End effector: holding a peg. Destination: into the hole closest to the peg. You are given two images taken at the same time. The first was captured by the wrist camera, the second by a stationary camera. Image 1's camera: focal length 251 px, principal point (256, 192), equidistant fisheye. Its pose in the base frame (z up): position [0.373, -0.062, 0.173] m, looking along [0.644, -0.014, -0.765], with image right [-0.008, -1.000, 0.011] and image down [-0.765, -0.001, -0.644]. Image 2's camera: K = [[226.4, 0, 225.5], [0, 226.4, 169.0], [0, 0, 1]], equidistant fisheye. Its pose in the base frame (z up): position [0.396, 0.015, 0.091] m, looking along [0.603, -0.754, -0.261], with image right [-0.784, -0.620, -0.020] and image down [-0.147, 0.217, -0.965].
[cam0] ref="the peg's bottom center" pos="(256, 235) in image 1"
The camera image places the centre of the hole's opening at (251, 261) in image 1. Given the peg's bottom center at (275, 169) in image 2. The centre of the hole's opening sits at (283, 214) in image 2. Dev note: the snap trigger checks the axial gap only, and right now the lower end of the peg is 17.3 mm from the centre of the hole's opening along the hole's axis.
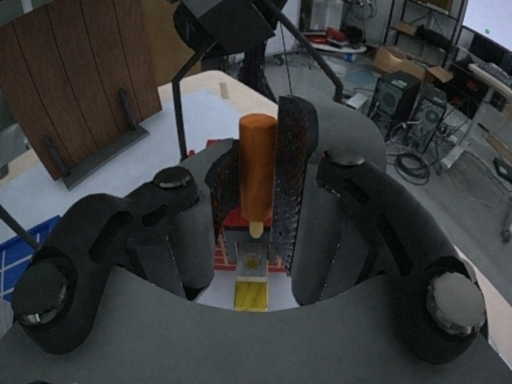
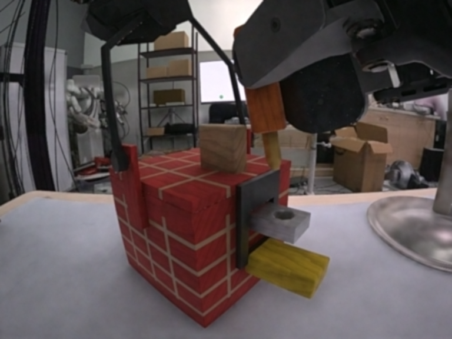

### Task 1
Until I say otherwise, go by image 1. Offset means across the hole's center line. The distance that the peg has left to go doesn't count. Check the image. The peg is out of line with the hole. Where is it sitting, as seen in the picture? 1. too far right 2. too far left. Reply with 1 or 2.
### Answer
1

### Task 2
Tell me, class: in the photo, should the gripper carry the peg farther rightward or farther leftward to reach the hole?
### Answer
It should carry it farther leftward.

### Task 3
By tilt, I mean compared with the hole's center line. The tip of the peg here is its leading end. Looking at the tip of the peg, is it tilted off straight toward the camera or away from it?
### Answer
Toward

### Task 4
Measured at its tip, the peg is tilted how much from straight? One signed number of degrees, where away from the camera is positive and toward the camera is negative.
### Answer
-11°

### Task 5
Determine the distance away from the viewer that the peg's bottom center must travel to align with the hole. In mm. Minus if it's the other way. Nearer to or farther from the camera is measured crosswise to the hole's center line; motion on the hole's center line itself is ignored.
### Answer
-6
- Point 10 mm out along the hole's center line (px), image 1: (251, 253)
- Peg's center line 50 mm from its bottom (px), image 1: (257, 142)
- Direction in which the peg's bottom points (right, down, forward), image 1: [-0.01, 0.78, 0.62]
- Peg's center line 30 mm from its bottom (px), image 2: (262, 94)
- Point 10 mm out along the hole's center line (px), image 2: (285, 191)
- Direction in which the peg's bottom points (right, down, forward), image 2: [0.17, 0.98, 0.14]
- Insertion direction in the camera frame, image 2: [0.02, 0.97, 0.26]
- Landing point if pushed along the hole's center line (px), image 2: (273, 209)
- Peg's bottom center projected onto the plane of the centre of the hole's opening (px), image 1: (255, 251)

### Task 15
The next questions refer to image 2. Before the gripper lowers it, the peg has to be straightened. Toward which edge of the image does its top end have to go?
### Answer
Right

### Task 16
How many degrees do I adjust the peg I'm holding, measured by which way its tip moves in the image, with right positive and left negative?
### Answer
-10°
